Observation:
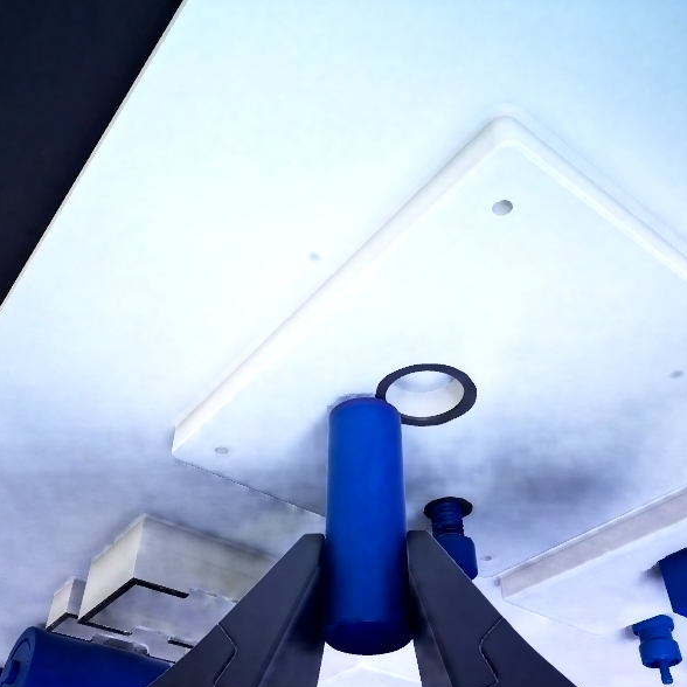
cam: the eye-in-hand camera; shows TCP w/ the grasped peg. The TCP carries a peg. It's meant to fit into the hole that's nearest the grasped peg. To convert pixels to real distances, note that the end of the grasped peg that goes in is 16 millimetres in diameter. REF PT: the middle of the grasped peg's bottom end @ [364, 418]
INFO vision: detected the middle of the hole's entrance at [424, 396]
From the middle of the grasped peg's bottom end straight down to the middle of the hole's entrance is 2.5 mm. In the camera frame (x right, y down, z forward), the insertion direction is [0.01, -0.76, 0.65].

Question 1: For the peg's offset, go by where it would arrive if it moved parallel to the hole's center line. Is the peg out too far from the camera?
Yes
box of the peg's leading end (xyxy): [328, 395, 400, 440]
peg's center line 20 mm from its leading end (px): [366, 496]
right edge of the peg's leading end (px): [400, 416]
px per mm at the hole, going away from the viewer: 2.9
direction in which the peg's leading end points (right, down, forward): [0.01, -0.75, 0.66]
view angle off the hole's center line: 52 degrees
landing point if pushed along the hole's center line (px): [364, 409]
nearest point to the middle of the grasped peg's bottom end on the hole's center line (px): [425, 405]
